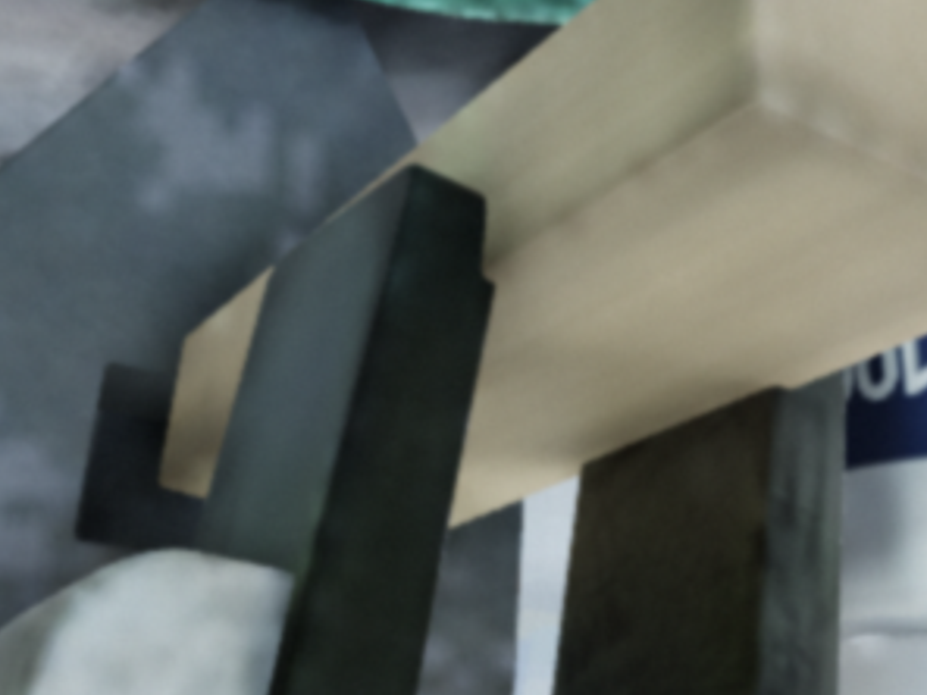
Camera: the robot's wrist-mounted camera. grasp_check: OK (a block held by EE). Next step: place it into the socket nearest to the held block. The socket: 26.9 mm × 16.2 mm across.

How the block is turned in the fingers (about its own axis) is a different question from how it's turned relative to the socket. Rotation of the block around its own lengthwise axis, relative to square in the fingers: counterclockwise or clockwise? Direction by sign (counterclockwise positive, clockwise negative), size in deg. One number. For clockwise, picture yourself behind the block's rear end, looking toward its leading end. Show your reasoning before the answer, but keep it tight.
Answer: Across its leading end, its midline runs from (283, 520) to (303, 372)
Square in the fingers, that would run from (277, 518) to (309, 374)
So it's rolled about 5° counterclockwise
Answer: 5

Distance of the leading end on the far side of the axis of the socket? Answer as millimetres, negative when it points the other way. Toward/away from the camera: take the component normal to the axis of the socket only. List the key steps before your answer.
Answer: Leading end at (293, 444), socket at (231, 474)
Gap along the axis ≈ 1.4 mm
Pushed straight in, it lands at (288, 447)
Its miss has a component of 62.9 px to the far side
Scale that way ≈ 9.96 px/mm
Offset = 62.9 / 9.96 = 6.3 mm
Answer: 6.3

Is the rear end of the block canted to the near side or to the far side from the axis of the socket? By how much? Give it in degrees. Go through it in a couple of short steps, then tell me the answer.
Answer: Leading end at (293, 444)
50 mm back along its center line: (623, 250)
If it were straight, that would be at (578, 297)
The difference has a component of 64.9 px to the far side
At about 11.87 px/mm, that's 64.9 / 11.87 = 5.5 mm
Its rear end leans asin(5.5 / 50) = 6° that way, so its leading end points to the near side
Answer: far side, 6°

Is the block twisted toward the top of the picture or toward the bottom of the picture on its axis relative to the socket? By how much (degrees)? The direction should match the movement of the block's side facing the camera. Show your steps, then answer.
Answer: Across its leading end, its midline runs from (283, 520) to (303, 372)
Matched to the socket, that would run from (287, 521) to (300, 371)
So it's rolled about 3° toward the top of the picture
Answer: up, 3°

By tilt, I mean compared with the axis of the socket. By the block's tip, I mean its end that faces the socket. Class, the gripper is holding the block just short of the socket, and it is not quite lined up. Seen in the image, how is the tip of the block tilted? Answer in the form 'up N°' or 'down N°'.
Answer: down 2°

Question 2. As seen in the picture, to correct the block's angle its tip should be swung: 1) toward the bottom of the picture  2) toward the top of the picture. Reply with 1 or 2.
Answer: 2
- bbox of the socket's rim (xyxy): [72, 360, 370, 584]
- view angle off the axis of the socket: 22°
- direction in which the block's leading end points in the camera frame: [-0.51, 0.41, 0.76]
